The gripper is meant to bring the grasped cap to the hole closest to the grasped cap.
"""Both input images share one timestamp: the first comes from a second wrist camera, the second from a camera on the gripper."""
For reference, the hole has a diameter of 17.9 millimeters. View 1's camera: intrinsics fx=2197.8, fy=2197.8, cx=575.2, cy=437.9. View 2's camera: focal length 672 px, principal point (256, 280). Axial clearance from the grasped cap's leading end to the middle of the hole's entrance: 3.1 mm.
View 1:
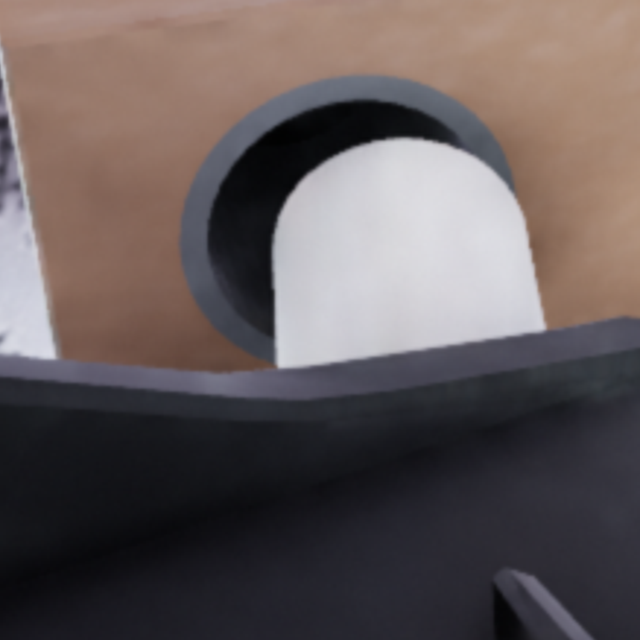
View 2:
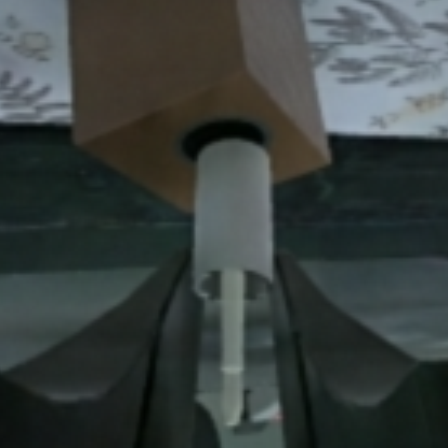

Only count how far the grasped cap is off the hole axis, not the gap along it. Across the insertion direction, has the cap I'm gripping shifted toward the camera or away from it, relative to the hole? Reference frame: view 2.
It has shifted away from the camera.
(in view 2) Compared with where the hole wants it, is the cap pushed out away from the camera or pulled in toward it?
Pushed out
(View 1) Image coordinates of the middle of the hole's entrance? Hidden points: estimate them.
(351, 230)
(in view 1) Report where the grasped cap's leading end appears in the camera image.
(399, 240)
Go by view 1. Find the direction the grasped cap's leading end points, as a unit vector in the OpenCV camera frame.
[-0.13, -0.64, 0.76]
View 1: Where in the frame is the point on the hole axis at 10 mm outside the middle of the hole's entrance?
(386, 315)
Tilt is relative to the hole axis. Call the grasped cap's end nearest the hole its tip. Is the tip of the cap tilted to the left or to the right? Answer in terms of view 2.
The tip is tilted to the right.
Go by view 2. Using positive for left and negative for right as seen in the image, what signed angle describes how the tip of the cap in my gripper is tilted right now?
-7°
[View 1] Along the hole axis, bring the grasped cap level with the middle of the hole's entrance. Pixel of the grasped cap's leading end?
(388, 214)
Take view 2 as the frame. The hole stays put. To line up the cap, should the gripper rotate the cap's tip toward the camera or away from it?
Rotate the tip 7° toward the camera.
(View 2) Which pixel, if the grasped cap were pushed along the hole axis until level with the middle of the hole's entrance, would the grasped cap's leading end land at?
(231, 147)
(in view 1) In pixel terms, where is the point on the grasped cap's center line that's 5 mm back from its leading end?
(405, 287)
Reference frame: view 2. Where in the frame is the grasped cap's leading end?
(233, 159)
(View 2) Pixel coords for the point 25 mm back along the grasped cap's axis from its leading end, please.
(232, 262)
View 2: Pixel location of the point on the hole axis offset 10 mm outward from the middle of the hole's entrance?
(229, 185)
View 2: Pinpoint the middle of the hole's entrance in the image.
(223, 143)
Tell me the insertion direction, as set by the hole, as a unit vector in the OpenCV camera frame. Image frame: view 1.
[-0.29, -0.57, 0.77]
